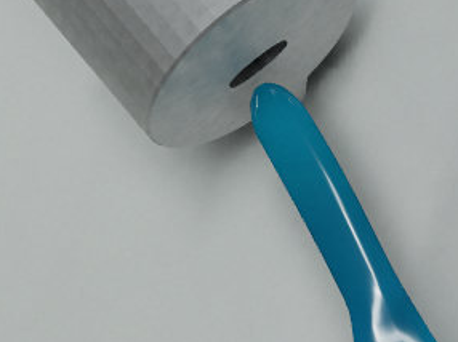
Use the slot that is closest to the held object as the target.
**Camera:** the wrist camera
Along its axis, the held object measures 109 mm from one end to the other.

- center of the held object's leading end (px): (261, 85)
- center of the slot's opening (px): (258, 64)
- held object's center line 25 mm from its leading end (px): (318, 192)
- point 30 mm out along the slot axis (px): (354, 178)
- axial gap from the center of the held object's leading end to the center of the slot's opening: 0.23 cm
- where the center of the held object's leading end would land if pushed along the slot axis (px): (254, 77)

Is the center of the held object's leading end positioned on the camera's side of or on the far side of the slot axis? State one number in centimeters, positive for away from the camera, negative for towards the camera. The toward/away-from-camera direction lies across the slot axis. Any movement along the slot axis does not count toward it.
0.43

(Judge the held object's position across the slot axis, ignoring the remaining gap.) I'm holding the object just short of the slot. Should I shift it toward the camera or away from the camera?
I should shift it toward the camera.

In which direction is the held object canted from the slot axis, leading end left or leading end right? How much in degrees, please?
12° right

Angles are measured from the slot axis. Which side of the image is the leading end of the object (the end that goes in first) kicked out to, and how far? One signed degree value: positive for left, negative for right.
-12°
